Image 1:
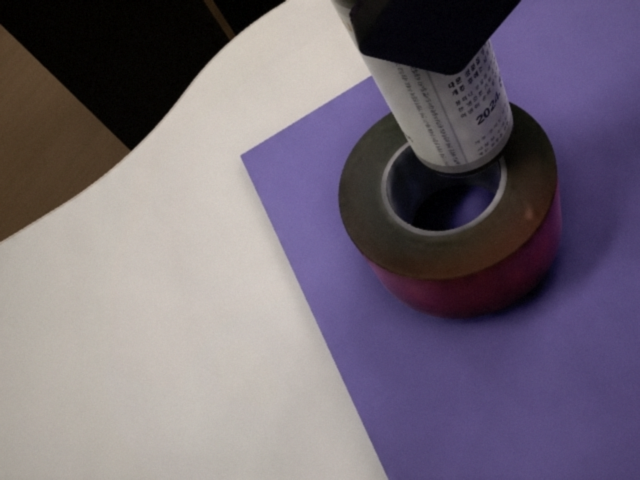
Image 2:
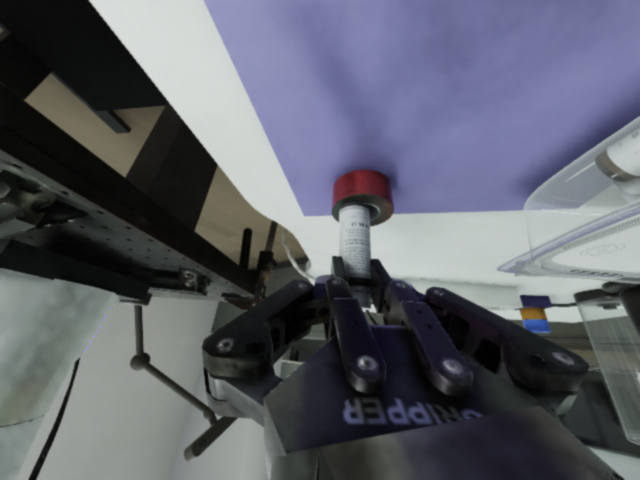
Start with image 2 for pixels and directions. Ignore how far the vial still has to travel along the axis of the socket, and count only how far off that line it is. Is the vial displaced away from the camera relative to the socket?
No

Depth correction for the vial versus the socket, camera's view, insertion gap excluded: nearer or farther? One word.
farther

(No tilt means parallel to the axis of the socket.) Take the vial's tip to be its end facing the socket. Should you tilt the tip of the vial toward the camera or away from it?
away

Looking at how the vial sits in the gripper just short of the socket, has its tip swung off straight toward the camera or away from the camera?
Its tip has swung 3° toward the camera.

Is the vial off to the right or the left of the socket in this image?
The left

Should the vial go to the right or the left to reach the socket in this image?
The right

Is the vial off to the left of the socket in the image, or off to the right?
It's off to the left.
